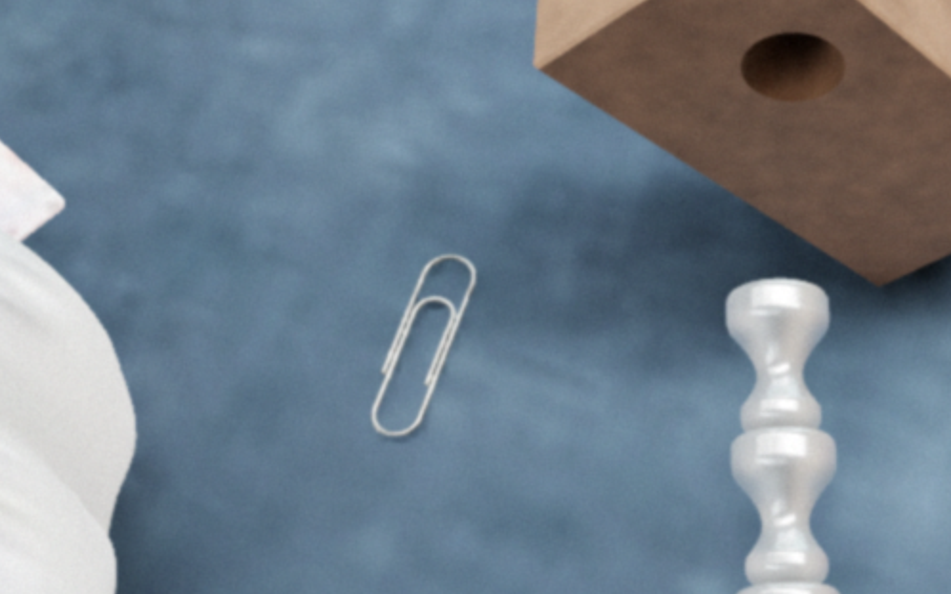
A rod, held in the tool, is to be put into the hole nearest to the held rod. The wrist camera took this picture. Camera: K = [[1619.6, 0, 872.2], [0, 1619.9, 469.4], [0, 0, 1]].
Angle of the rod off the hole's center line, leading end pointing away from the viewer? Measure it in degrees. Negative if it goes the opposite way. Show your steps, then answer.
If it were straight, the rod would be seen about 58° from end-on
It's seen about 69° from end-on
Its tail end leans 69 - 58 = 11° away from the viewer, so its leading end points toward the viewer
So: -11
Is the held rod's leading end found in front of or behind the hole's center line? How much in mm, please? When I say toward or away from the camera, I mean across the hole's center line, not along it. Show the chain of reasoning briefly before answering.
Leading end at (777, 294), hole at (793, 68)
Gap along the axis ≈ 26.6 mm
Pushed straight in, it lands at (774, 94)
Its miss has a component of 26.3 px away from the viewer
Scale that way ≈ 5.78 px/mm
Offset = 26.3 / 5.78 = 4.6 mm
So: behind, 4.6 mm
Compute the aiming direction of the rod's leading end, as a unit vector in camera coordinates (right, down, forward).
[-0.04, -0.97, 0.25]
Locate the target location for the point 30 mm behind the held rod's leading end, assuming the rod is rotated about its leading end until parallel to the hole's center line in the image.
(780, 553)
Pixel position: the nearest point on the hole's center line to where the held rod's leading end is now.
(796, 270)
